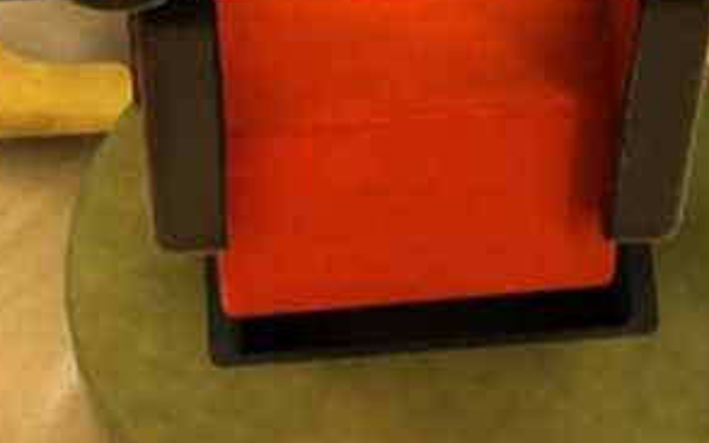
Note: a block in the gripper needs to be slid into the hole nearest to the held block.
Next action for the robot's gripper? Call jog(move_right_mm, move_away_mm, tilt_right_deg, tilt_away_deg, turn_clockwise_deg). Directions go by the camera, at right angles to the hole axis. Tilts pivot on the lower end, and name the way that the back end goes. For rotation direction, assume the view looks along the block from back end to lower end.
jog(1.4, 2.2, -1, 1, 1)
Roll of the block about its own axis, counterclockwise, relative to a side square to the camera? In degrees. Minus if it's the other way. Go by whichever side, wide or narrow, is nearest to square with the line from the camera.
5
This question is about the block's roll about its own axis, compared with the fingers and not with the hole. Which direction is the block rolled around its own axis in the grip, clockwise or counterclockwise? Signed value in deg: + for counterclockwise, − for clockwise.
2
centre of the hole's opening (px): (427, 249)
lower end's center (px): (411, 222)
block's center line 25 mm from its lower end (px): (409, 66)
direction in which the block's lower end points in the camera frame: [0.09, 0.51, 0.85]
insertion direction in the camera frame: [0.12, 0.53, 0.84]
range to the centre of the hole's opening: 33.3 cm
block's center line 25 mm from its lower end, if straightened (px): (402, 63)
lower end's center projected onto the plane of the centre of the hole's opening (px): (414, 269)
